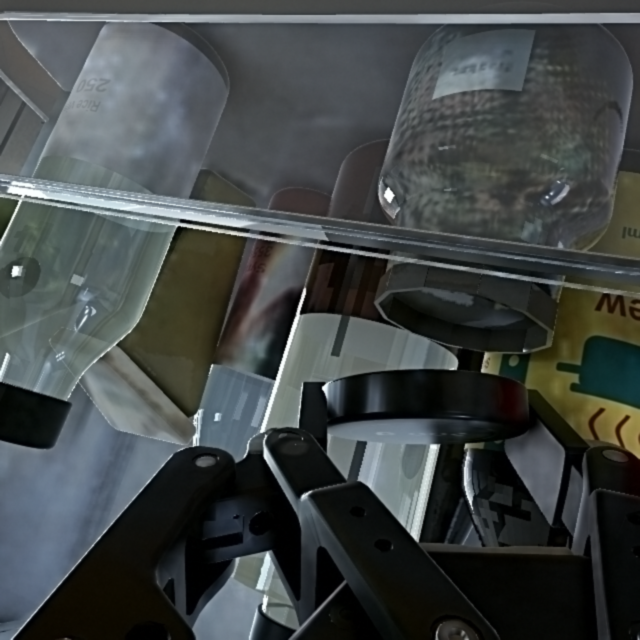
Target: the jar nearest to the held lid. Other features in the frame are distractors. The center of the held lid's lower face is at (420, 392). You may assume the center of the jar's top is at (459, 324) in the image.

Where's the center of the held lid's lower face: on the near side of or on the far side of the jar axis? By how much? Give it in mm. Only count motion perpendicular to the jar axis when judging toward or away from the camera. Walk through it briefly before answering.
Leading end at (420, 392), jar at (459, 324)
Gap along the axis ≈ 22.1 mm
Pushed straight on, it lands at (438, 322)
Its miss has a component of 3.0 px to the far side
Scale that way ≈ 1.02 px/mm
Offset = 3.0 / 1.02 = 2.9 mm
Answer: Far side, 2.9 mm
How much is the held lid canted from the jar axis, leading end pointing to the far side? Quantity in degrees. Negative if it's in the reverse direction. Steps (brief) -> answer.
If it were straight, the held lid would be seen about 80° from end-on
It's seen about 79° from end-on
Its rear end leans 80 - 79 = 1° to the near side, so its leading end points to the far side
Answer: 1
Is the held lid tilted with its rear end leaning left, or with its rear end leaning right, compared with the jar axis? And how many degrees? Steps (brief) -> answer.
Leading end at (420, 392)
10 mm back along its center line: (421, 426)
If it were straight, that would be at (412, 425)
The difference has a component of 9.4 px right
At about 3.55 px/mm, that's 9.4 / 3.55 = 2.6 mm
Its rear end leans asin(2.6 / 10) = 15° that way, so its leading end points left
Answer: Right, 15°
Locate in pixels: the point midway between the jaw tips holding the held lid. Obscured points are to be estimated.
(413, 409)
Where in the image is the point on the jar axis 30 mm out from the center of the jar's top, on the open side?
(435, 423)
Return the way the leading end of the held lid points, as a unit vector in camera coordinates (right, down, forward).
[0.03, -0.95, 0.32]
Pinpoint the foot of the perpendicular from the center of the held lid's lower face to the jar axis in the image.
(442, 396)
